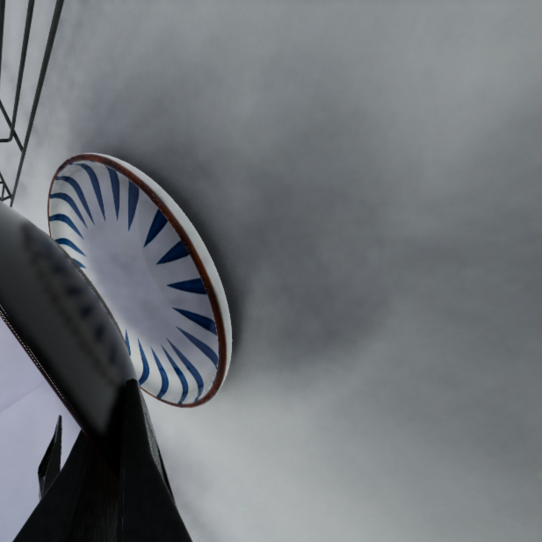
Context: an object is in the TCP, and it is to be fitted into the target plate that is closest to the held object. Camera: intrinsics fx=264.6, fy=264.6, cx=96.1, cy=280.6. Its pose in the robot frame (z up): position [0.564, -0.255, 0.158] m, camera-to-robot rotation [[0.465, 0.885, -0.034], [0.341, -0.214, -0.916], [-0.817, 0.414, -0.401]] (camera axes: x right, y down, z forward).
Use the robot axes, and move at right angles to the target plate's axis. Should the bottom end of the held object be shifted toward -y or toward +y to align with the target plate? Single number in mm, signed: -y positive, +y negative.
32.9
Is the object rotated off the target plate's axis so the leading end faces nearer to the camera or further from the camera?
Nearer
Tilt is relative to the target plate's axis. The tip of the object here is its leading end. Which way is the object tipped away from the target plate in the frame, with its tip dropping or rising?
rising
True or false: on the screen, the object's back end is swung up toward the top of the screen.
False
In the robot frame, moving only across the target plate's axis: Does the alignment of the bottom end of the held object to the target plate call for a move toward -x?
No
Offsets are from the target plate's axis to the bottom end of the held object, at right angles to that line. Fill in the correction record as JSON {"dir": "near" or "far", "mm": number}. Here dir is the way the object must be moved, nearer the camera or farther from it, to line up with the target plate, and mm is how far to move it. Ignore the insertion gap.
{"dir": "far", "mm": 32.9}
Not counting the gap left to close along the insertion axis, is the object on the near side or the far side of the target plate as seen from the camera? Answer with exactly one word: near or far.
near
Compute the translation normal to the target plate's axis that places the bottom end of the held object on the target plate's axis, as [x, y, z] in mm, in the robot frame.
[7.2, -32.9, 0.0]
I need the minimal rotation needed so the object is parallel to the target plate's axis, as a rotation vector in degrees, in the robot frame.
[-4, -8, 0]
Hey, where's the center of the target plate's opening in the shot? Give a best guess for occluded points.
[108, 291]
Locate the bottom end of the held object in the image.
[72, 299]
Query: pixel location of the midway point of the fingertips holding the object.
[133, 417]
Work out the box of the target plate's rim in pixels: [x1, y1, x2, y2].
[48, 162, 217, 404]
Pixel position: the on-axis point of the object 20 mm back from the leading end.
[45, 318]
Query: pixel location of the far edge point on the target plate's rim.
[75, 307]
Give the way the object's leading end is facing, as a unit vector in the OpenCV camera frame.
[0.77, -0.55, 0.33]
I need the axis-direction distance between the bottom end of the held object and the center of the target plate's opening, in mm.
39.6
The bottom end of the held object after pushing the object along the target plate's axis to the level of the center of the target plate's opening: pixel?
[121, 273]
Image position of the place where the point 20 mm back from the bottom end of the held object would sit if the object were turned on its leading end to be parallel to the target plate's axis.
[43, 314]
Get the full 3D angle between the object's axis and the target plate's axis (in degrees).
9.2
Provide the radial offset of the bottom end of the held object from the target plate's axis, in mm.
33.6
